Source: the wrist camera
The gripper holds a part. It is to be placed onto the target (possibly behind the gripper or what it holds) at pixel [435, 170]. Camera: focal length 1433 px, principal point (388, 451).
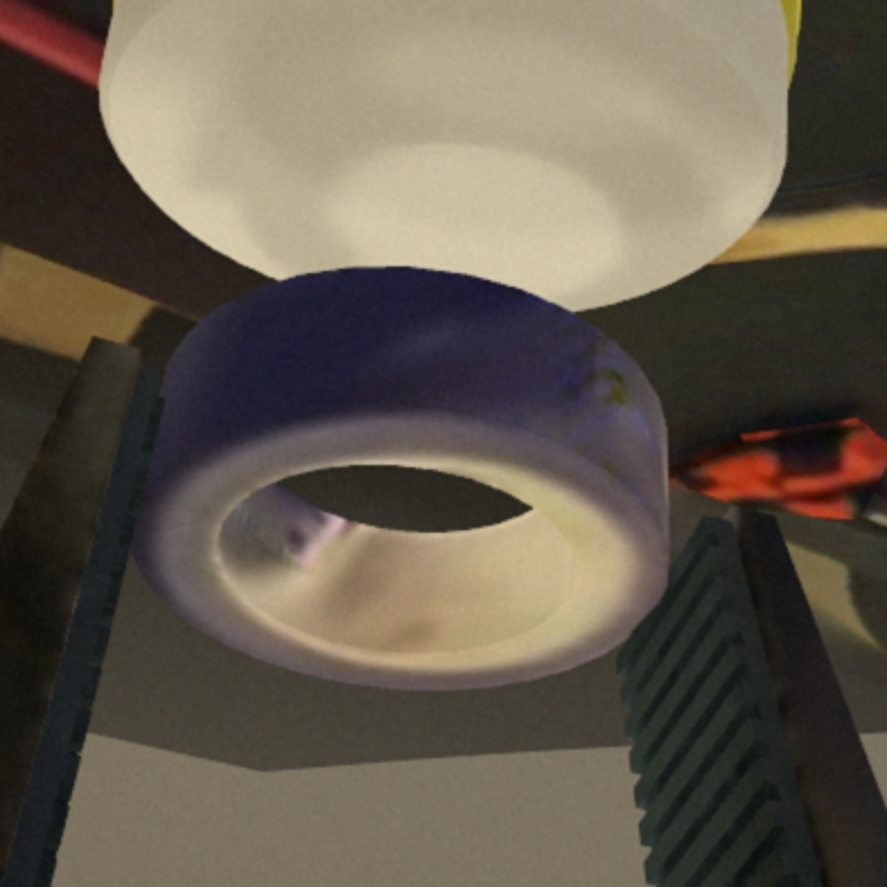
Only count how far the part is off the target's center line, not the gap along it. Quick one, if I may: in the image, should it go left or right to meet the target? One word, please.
left
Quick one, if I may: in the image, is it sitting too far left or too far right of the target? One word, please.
right
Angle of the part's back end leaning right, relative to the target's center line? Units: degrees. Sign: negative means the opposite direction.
1
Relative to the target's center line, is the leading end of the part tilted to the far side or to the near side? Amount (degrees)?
far side, 15 degrees
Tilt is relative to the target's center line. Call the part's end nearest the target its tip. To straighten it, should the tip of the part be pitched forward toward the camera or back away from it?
The tip should be pitched forward toward the camera.
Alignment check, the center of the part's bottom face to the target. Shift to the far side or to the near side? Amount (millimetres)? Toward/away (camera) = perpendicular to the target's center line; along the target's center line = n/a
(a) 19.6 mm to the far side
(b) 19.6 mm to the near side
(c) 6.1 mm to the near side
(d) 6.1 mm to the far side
c
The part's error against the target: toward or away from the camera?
Away
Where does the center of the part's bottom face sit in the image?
(410, 437)
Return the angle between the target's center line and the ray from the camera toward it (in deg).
58 degrees
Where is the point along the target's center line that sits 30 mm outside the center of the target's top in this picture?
(406, 418)
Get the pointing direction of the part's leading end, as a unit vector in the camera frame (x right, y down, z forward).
[0.09, -0.80, 0.59]
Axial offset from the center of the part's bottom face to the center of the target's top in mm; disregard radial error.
29.7 mm
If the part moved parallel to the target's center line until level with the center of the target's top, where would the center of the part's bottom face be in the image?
(437, 199)
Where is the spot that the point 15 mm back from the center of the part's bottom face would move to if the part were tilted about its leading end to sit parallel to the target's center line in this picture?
(394, 570)
